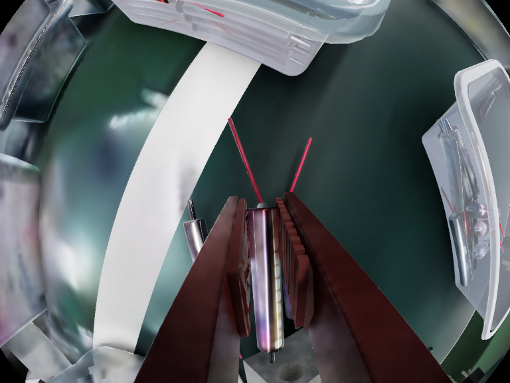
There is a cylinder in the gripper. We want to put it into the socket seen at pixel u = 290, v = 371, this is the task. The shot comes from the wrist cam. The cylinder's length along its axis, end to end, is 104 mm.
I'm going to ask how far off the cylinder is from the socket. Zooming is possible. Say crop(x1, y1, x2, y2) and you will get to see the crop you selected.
crop(220, 253, 350, 383)
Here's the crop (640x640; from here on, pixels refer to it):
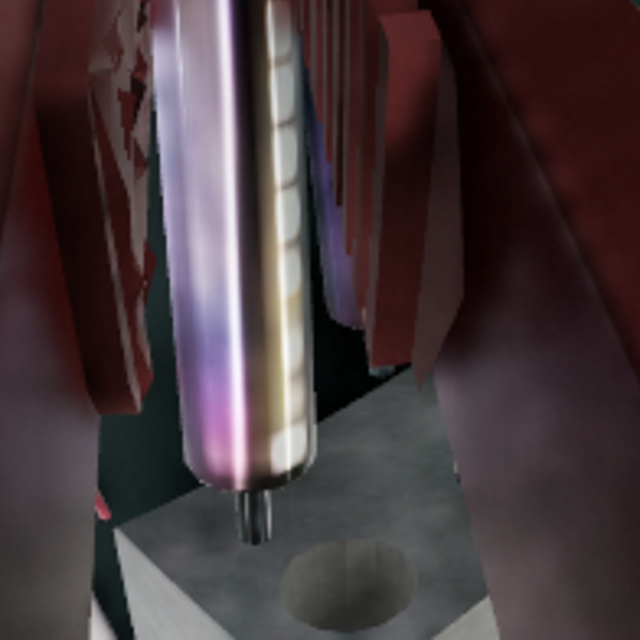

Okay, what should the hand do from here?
Tilt the cylinder's tail end 4° toward the viewer, pivoting on its leading end. Shift the cylinder 8 mm to the right and 2 mm toward the viewer. Then slide it straight in.

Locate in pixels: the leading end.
(254, 537)

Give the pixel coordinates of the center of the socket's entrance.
(348, 583)

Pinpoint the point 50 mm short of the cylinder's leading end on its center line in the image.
(222, 45)

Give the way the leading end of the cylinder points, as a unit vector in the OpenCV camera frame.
[0.07, 0.99, -0.08]

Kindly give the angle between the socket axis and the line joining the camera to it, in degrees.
40°

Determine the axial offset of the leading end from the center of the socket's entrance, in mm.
5 mm

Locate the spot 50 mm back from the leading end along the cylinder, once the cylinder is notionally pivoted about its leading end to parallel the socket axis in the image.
(211, 60)

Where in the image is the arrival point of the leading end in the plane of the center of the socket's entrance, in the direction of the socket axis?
(258, 572)

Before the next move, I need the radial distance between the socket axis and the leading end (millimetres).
9 mm

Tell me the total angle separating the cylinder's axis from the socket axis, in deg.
4°
